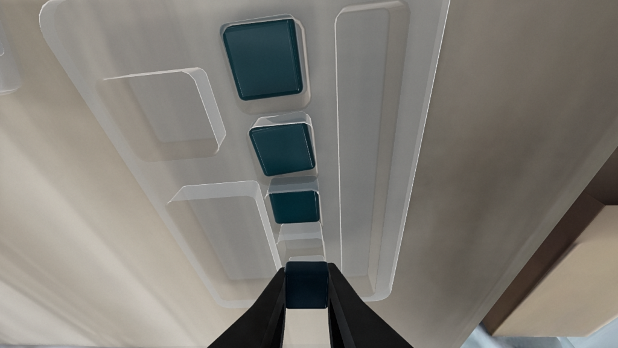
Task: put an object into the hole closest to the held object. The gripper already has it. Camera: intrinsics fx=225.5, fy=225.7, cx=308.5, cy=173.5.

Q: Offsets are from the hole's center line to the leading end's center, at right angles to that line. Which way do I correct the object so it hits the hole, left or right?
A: left
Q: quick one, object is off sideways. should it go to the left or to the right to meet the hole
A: to the left
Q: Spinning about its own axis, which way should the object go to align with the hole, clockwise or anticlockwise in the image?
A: It should go anticlockwise.
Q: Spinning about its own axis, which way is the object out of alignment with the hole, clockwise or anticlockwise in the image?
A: It's out clockwise.
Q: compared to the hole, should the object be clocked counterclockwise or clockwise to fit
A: counterclockwise
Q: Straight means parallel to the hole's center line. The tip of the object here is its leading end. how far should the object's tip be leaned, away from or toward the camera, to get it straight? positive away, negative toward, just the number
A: -18°
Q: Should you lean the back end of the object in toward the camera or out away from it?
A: away
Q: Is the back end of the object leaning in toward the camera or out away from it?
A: toward
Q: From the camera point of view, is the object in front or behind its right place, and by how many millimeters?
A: Behind, 8.9 mm
